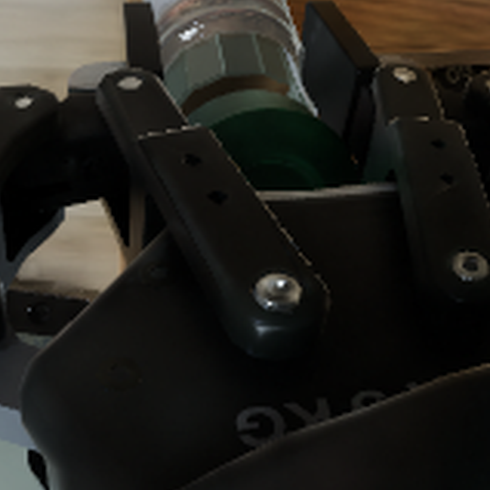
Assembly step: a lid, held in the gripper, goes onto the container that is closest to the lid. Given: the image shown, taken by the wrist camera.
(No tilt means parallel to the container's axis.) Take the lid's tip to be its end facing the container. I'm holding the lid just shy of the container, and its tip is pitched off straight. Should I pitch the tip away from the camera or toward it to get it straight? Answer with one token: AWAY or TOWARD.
TOWARD

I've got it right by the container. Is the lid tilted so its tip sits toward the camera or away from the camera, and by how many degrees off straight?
Tip away from the camera, 25°

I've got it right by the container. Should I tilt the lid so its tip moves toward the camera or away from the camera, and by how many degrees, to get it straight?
Tip toward the camera, 25°

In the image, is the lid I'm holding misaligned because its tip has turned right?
No
